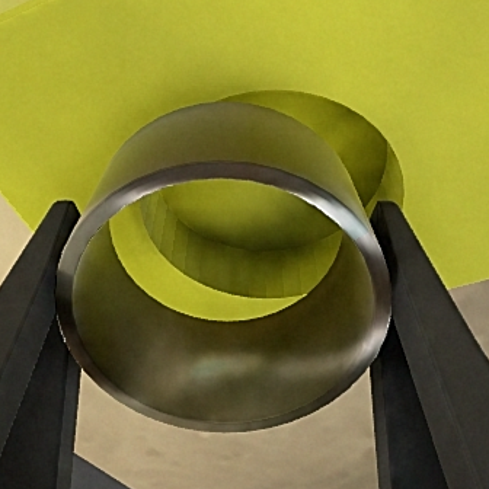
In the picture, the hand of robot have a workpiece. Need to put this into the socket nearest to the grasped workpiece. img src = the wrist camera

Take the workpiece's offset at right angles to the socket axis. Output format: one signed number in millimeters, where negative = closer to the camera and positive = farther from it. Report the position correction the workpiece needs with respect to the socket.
1
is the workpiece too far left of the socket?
yes
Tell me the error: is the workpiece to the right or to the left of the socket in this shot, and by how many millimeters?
To the left, 10 millimeters
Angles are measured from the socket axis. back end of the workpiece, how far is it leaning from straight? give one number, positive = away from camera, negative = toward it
-11°
